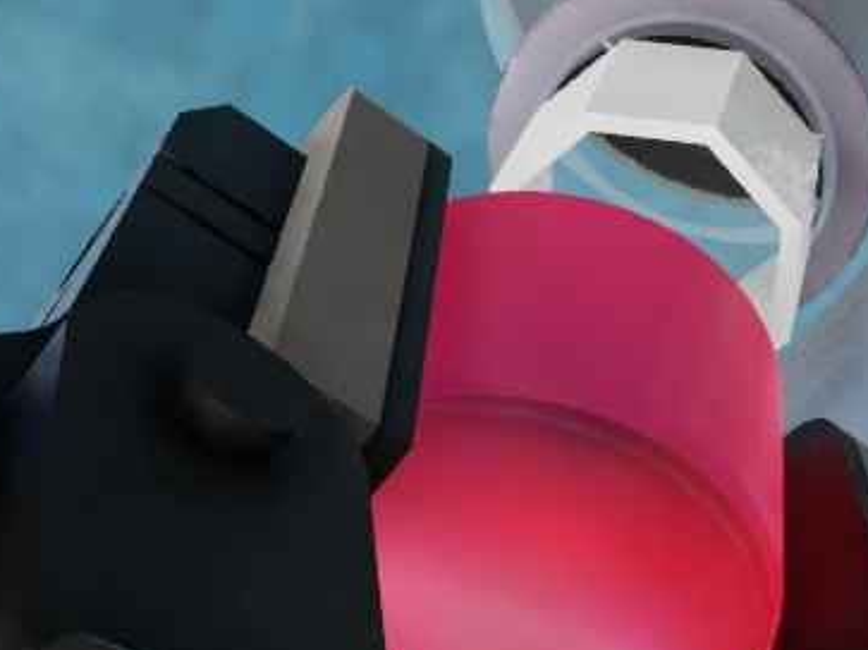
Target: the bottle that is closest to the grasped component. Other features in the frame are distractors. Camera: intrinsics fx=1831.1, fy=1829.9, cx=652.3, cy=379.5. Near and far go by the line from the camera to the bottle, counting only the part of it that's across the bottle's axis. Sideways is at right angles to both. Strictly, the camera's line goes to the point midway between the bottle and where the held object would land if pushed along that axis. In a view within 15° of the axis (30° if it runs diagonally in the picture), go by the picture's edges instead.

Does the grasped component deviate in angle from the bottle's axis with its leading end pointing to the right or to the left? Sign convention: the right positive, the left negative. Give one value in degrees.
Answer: -8

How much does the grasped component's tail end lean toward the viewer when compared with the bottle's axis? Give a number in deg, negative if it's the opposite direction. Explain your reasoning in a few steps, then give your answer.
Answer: If it were straight, the grasped component would be seen about 32° from end-on
It's seen about 38° from end-on
Its tail end leans 38 - 32 = 6° away from the viewer, so its leading end points toward the viewer
Answer: -6

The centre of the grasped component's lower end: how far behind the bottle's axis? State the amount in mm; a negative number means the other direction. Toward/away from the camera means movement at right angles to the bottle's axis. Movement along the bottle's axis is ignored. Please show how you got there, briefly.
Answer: Leading end at [540, 398], bottle at [640, 265]
Gap along the axis ≈ 23.3 mm
Pushed straight on, it lands at [609, 241]
Its miss has a component of 9.6 px toward the viewer
Scale that way ≈ 12.21 px/mm
Offset = 9.6 / 12.21 = 0.8 mm
Answer: -0.8

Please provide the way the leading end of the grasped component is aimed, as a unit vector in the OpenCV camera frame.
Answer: [0.06, -0.60, 0.80]

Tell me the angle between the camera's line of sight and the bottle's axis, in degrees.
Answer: 27 deg

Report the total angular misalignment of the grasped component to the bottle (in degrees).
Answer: 10 deg
